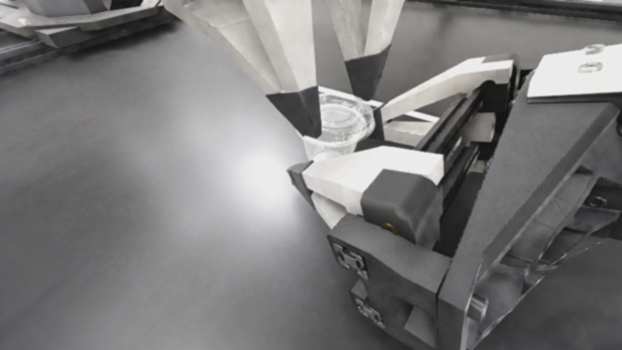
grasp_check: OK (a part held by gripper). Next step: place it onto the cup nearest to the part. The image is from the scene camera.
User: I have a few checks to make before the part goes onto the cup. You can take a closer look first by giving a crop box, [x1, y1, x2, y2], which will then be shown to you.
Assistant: [260, 60, 400, 200]
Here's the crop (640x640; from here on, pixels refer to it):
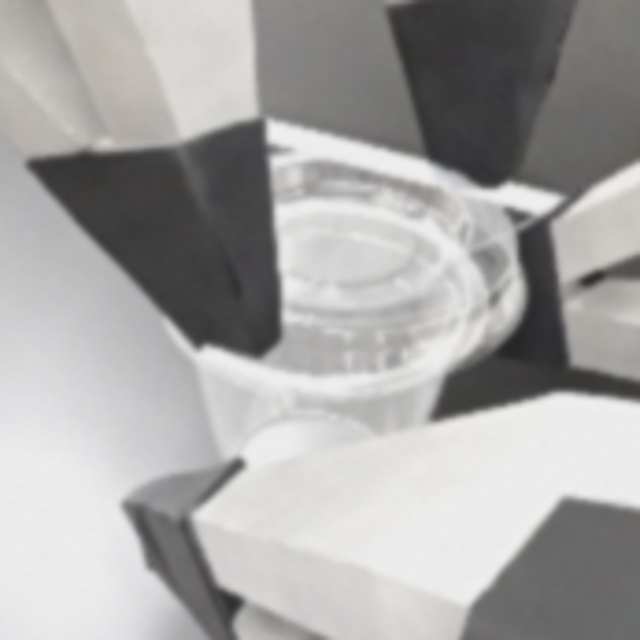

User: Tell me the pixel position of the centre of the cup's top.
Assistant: [324, 285]

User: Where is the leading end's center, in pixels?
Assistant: [341, 275]

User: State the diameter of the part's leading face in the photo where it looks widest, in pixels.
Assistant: 364 px

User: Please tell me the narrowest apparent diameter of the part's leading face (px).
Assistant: 205 px

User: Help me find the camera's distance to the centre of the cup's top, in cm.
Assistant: 14.7 cm

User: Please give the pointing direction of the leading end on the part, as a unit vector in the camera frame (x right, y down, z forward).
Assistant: [0.01, 0.69, 0.72]

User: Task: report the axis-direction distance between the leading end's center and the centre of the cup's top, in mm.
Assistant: 2.4 mm

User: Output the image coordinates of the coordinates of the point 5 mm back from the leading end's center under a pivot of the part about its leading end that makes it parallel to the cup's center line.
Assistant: [343, 242]

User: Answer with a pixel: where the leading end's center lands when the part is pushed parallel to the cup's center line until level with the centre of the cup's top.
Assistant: [340, 290]

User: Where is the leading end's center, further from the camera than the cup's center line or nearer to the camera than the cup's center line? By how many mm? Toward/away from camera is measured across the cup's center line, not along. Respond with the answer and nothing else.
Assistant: Nearer, 1.0 mm

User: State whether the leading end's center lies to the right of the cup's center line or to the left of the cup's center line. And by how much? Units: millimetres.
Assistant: Right, 2.2 mm

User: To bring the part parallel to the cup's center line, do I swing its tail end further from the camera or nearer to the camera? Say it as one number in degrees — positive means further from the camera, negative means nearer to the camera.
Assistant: -1.3
